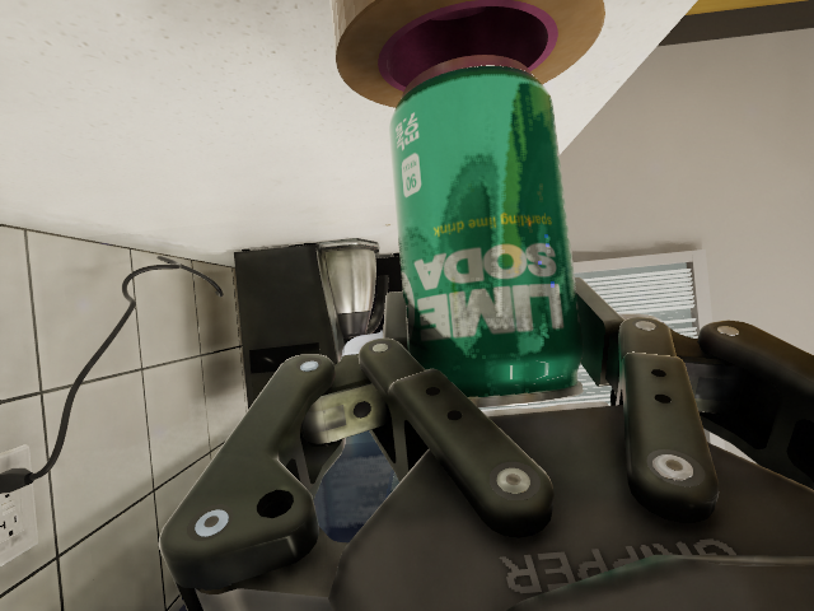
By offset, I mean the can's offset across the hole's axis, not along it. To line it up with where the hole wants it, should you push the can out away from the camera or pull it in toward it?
Push out
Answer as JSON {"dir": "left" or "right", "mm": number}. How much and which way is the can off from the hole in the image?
{"dir": "left", "mm": 1}
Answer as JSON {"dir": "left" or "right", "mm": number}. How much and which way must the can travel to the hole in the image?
{"dir": "right", "mm": 1}
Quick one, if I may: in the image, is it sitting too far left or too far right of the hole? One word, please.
left
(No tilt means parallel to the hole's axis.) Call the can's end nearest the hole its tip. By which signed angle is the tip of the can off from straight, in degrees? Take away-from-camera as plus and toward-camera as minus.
+6°
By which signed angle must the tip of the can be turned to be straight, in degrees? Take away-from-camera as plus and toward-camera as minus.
-6°
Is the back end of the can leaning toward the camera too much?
Yes
